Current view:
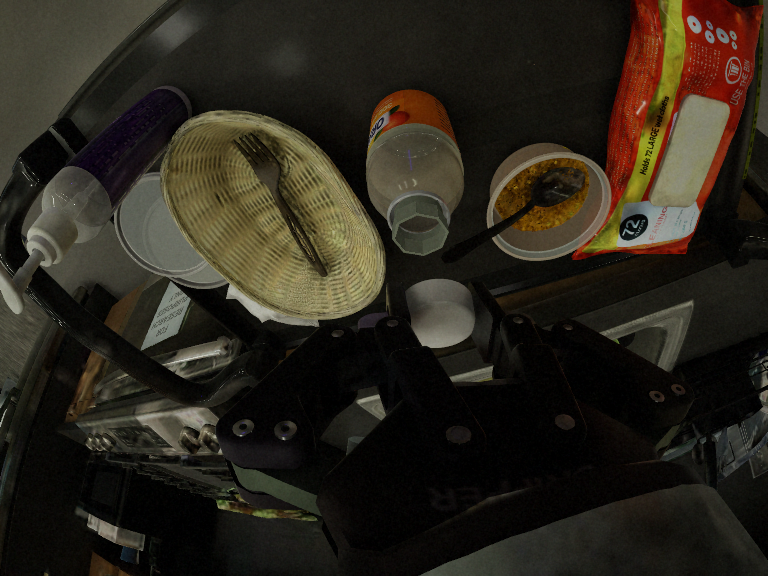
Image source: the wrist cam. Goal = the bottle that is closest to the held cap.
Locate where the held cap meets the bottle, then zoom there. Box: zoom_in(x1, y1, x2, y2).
zoom_in(330, 180, 530, 380)
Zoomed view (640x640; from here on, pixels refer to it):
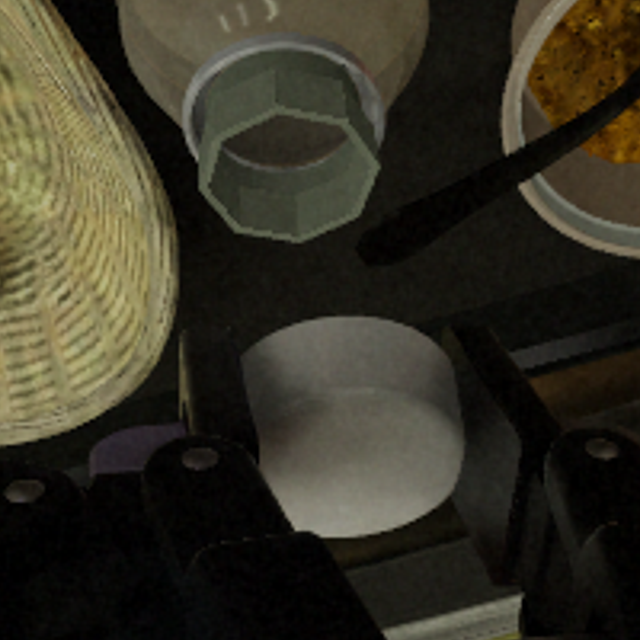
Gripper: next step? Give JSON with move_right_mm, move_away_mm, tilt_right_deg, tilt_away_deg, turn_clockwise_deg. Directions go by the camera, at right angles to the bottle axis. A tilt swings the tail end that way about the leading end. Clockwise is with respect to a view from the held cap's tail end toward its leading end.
{"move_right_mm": -3.8, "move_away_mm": -11.6, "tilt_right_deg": 1, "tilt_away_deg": 1, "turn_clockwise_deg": 0}
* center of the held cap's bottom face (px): (339, 396)
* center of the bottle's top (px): (289, 178)
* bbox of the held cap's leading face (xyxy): [221, 314, 456, 466]
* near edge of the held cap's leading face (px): (331, 315)
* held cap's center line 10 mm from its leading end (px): (344, 451)
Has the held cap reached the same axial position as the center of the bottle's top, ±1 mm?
no
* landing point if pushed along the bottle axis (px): (319, 229)
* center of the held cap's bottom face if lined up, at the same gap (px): (306, 347)
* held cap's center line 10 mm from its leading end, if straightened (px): (345, 452)
